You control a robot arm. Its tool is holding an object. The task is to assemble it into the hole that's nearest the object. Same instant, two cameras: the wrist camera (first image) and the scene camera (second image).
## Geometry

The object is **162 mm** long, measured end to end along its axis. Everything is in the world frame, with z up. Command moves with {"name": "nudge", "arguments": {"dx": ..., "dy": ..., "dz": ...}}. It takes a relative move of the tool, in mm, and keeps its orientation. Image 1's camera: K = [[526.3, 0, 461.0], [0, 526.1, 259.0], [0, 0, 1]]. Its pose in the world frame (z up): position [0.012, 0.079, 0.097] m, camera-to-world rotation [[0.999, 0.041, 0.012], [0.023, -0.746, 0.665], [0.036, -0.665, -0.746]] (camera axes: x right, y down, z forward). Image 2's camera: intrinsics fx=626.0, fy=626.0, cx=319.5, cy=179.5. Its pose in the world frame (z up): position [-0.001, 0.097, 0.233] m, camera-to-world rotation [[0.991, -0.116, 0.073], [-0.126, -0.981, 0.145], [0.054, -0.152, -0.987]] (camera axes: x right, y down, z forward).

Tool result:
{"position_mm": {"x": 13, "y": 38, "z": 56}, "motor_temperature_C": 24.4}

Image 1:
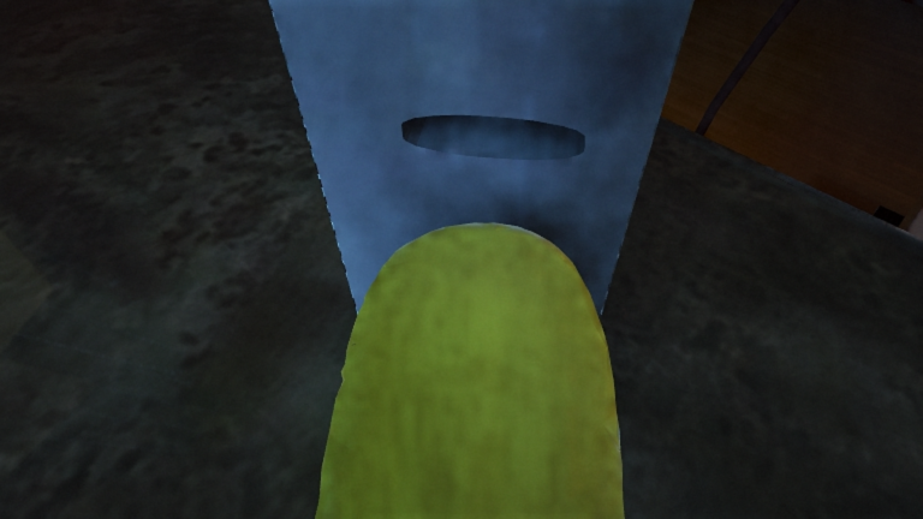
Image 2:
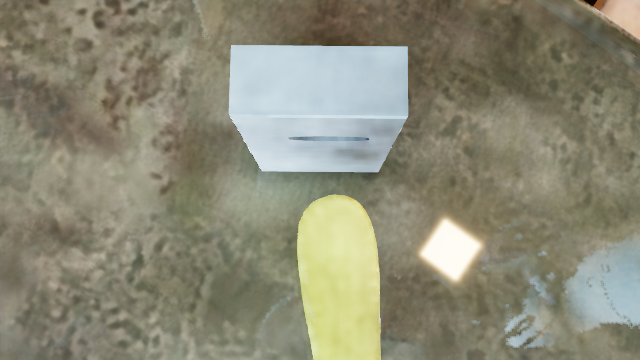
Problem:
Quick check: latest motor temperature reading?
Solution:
24.4 C

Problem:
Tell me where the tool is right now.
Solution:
{"x": 13, "y": 38, "z": 56}
